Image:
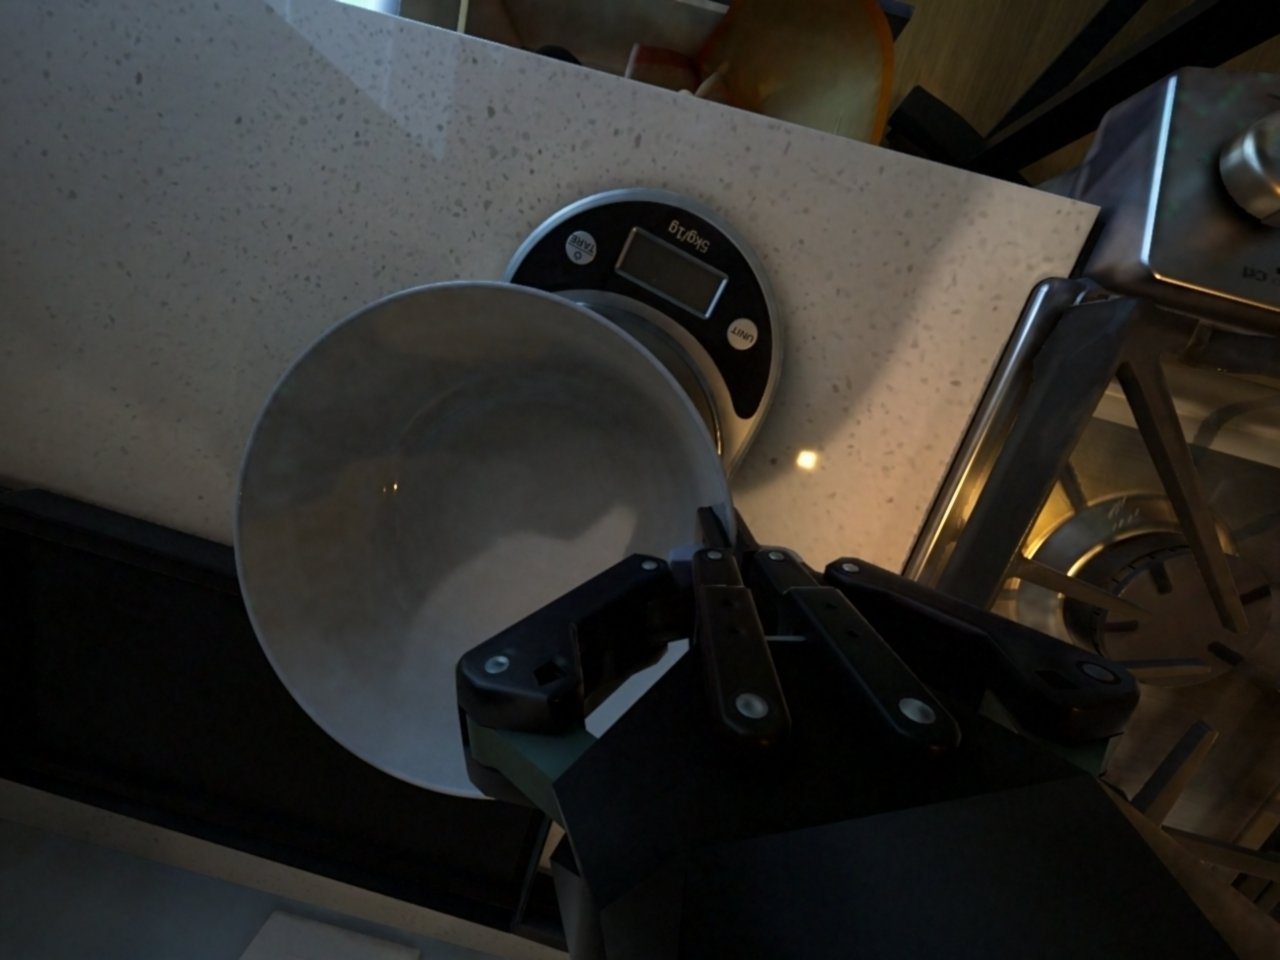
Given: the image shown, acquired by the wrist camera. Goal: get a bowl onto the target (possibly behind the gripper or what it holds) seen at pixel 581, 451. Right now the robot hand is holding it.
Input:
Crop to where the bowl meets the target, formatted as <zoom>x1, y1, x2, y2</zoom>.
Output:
<zoom>210, 140, 900, 830</zoom>
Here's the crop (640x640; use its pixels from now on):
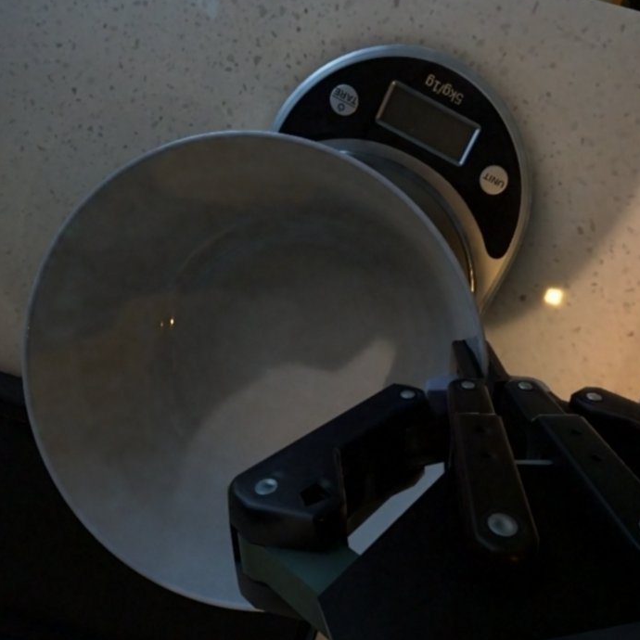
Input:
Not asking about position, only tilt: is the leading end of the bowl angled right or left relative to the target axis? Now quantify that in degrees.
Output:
right, 1.5 degrees
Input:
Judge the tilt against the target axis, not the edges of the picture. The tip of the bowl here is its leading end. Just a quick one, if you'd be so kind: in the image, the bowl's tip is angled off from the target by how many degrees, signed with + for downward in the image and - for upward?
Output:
+10.0°
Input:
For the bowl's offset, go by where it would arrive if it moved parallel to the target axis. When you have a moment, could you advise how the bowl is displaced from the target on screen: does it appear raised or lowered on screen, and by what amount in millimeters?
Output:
Lowered, 30.0 mm
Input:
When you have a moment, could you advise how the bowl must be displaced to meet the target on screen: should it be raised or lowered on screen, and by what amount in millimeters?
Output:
Raised, 30.0 mm
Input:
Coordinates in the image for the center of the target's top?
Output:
(344, 289)
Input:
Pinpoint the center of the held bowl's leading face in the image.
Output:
(303, 351)
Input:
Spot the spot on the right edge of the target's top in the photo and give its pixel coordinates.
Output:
(476, 290)
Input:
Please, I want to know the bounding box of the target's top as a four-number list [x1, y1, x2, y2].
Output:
[218, 151, 475, 408]
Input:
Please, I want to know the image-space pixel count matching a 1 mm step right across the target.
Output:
1.8
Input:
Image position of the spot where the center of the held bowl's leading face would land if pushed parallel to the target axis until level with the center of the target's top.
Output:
(312, 341)
